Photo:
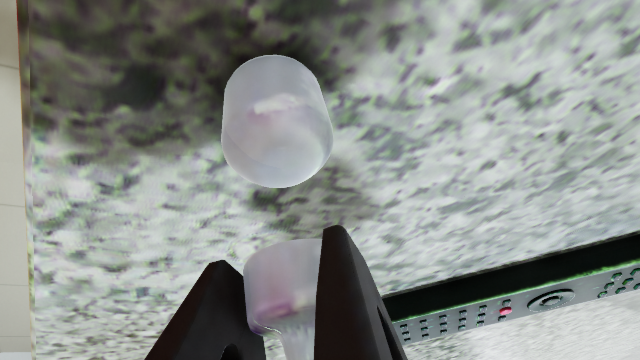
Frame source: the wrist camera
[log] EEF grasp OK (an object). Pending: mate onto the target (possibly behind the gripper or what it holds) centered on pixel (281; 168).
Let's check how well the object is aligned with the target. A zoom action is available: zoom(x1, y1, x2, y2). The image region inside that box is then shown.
zoom(150, 70, 440, 360)
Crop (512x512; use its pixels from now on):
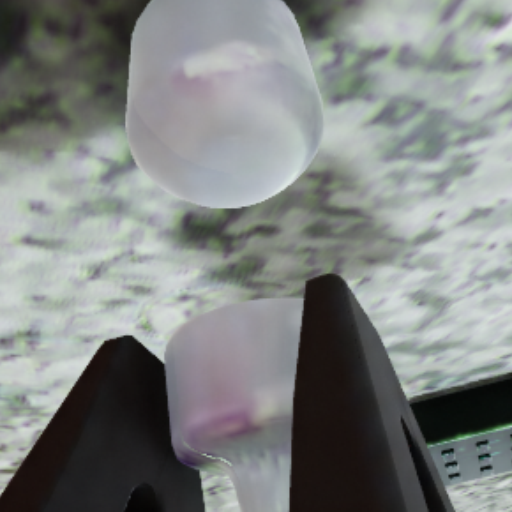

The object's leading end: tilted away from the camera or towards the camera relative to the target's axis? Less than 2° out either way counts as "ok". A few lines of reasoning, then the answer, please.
If it were straight, the object would be seen about 61° from end-on
It's seen about 68° from end-on
Its tail end leans 68 - 61 = 7° away from the camera, so its leading end points towards the camera
=> Towards

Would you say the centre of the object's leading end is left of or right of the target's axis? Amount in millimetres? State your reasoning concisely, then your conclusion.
Leading end at x=260, y=335, target at x=232, y=174
Gap along the axis ≈ 25.7 mm
Pushed straight on, it lands at x=240, y=177
Its miss has a component of 7.2 px right
Scale that way ≈ 7.04 px/mm
Offset = 7.2 / 7.04 = 1.0 mm
=> 1.0 mm right
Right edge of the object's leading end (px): x=353, y=322
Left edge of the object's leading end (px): x=164, y=348
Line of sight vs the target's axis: 48°
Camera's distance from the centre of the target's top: 10.2 cm
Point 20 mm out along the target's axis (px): x=246, y=293
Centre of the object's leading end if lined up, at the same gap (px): x=251, y=333
